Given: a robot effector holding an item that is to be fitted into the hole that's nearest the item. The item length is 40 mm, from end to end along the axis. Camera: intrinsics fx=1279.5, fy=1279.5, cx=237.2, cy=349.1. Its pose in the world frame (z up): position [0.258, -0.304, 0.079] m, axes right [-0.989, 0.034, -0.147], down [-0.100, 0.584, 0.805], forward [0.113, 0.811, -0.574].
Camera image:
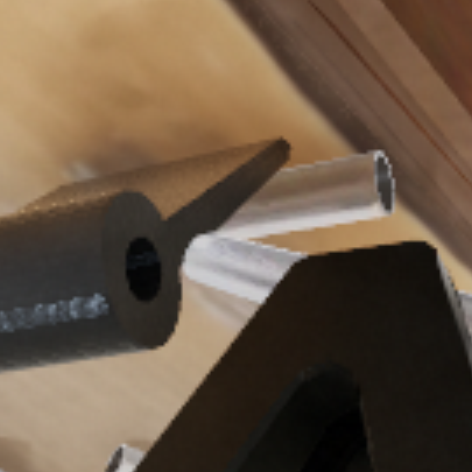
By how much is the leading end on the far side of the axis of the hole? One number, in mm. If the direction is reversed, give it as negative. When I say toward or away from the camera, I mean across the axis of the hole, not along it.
-0.5

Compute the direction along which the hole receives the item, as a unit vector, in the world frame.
[0.92, 0.38, 0.00]

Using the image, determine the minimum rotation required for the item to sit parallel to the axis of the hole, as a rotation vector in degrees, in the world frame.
[11, -26, -2]

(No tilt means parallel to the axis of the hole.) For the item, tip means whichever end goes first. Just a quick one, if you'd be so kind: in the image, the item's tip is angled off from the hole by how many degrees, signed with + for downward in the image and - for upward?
-19°

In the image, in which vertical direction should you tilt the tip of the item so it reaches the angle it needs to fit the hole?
Down

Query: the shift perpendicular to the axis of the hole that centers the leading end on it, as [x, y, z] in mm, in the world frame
[-0.2, 0.5, -0.2]

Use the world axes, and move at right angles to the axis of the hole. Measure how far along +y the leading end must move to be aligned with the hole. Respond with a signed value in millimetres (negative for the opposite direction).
0.5

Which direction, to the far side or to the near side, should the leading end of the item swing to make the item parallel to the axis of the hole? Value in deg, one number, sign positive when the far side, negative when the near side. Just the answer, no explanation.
-21

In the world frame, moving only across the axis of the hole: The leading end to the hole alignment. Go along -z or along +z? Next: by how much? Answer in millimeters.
0.2 mm -z

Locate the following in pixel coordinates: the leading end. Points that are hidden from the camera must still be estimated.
(203, 256)

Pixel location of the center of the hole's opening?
(143, 269)

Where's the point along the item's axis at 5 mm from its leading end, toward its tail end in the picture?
(236, 266)

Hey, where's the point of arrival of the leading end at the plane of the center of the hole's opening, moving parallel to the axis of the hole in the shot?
(141, 268)

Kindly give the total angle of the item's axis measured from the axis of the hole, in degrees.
28
